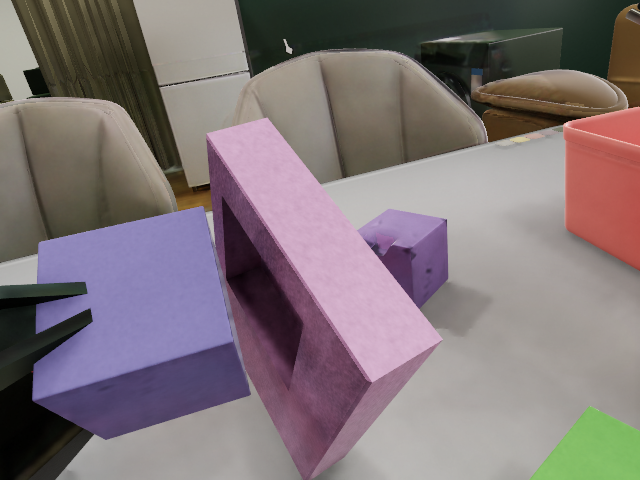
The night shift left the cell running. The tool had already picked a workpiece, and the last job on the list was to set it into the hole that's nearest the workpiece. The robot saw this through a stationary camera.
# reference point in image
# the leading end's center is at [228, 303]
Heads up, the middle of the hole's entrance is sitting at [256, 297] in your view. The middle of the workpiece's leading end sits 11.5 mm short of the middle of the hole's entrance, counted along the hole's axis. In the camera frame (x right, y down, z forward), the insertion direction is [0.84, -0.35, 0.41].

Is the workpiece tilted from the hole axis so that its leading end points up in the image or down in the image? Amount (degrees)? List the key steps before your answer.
Leading end at [228, 303]
50 mm back along its center line: [99, 337]
If it were straight, that would be at [99, 360]
The difference has a component of 21.5 px up in the image
At about 2.68 px/mm, that's 21.5 / 2.68 = 8.0 mm
Its back end leans asin(8.0 / 50) = 9° that way, so its leading end points down in the image
=> 9° down

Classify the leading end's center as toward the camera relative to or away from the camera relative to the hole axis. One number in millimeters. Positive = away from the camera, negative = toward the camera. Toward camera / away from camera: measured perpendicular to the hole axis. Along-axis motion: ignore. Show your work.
Leading end at [228, 303], hole at [256, 297]
Gap along the axis ≈ 11.5 mm
Pushed straight in, it lands at [253, 292]
Its miss has a component of 0.9 px away from the camera
Scale that way ≈ 0.59 px/mm
Offset = 0.9 / 0.59 = 1.5 mm
=> 1.5

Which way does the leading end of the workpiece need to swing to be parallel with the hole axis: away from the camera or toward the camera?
Away

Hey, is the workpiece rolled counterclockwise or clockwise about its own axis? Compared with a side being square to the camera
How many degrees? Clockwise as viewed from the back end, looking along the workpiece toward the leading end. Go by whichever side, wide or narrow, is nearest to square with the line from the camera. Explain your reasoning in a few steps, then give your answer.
Across its leading end, its midline runs from [214, 245] to [244, 373]
Square to the camera, that would run from [211, 233] to [245, 376]
So it's rolled about 27° counterclockwise
=> 27° counterclockwise

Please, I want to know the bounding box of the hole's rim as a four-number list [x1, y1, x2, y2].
[221, 192, 304, 391]

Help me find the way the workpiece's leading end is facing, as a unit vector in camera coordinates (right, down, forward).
[0.95, -0.23, 0.20]

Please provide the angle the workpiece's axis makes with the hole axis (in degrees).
15
